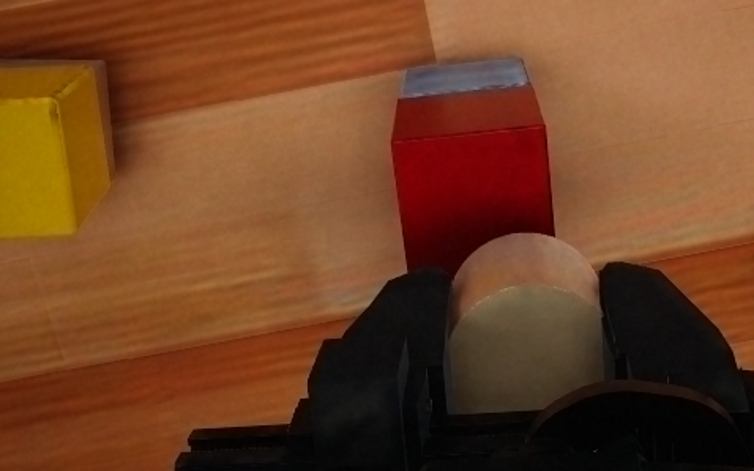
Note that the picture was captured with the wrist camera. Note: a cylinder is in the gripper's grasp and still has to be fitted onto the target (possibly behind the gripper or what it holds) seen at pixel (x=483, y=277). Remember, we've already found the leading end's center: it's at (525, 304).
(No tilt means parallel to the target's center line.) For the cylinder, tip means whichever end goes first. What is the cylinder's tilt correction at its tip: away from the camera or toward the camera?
The tip needs 5° toward the camera.
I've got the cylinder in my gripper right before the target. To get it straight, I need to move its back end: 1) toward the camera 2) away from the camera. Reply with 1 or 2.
2
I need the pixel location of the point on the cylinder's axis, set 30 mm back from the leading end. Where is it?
(539, 368)
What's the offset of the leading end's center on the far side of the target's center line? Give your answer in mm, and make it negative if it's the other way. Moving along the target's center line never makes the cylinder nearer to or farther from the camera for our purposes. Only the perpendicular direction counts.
3.2
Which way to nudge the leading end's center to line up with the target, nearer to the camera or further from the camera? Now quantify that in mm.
Nearer, 3.2 mm
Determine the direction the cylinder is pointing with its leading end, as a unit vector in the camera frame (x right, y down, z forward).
[-0.06, -0.21, 0.98]
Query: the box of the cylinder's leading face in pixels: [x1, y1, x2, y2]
[447, 230, 601, 376]
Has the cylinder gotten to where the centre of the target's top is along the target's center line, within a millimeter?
No
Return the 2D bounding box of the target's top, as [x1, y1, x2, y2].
[388, 123, 571, 419]
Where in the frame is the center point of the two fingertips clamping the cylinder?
(528, 321)
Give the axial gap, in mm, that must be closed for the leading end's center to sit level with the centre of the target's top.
8.0 mm
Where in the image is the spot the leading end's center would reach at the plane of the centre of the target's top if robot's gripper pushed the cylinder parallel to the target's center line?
(522, 287)
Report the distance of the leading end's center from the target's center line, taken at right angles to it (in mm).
7.8 mm
